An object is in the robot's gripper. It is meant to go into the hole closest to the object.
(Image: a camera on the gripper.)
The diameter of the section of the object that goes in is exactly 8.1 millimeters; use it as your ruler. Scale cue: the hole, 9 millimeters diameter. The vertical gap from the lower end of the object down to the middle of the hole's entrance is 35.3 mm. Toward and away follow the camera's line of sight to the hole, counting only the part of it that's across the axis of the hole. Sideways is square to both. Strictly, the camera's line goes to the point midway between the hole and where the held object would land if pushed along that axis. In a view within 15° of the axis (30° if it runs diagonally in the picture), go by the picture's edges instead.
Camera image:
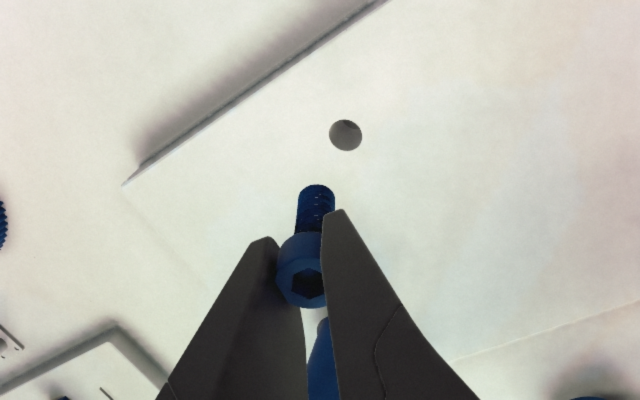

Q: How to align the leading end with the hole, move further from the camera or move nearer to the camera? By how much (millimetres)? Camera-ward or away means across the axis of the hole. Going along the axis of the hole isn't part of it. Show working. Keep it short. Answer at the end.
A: Leading end at [316, 198], hole at [345, 135]
Gap along the axis ≈ 35.3 mm
Pushed straight in, it lands at [350, 131]
Its miss has a component of 6.1 px nearer to the camera
Scale that way ≈ 3.33 px/mm
Offset = 6.1 / 3.33 = 1.8 mm
So: further, 1.8 mm
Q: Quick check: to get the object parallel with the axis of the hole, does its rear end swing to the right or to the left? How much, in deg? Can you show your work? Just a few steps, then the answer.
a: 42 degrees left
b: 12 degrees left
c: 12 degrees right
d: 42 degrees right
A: Leading end at [316, 198]
20 mm back along its center line: [311, 255]
If it were straight, that would be at [290, 251]
The difference has a component of 20.8 px to the right
At about 5.22 px/mm, that's 20.8 / 5.22 = 4.0 mm
Its rear end leans asin(4.0 / 20) = 12° that way, so its leading end points to the left
So: b
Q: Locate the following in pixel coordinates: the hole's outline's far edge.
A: [338, 148]
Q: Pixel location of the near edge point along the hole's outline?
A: [352, 121]
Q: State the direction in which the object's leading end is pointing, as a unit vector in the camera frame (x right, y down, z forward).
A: [0.05, -0.55, 0.83]
